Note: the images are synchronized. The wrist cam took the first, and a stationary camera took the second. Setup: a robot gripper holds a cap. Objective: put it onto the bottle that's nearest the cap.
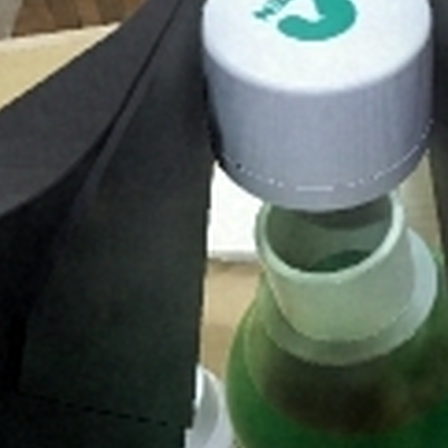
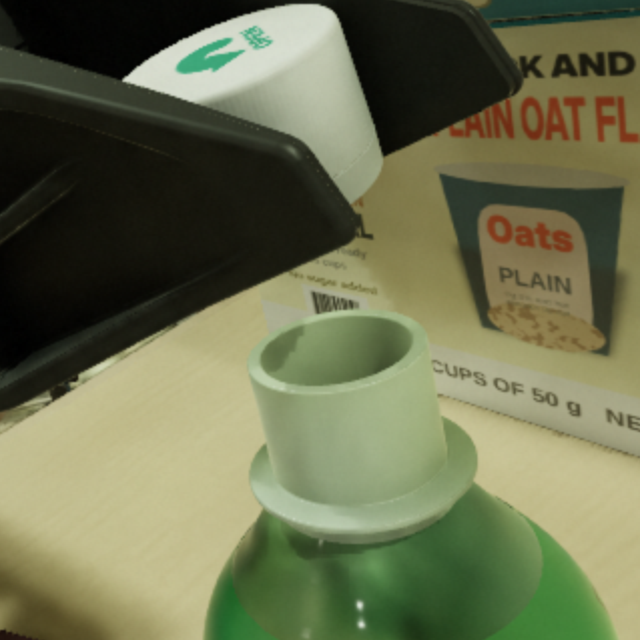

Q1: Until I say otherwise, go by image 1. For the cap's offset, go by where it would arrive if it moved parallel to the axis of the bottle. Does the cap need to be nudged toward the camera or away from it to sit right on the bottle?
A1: Away from it
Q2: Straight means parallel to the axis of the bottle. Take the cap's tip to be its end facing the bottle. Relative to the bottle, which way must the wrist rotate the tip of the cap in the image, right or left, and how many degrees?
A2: Right, 9 degrees
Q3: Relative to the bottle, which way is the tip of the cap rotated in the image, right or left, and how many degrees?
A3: Left, 9 degrees
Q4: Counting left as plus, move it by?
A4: 2 mm
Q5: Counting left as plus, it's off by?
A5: -2 mm
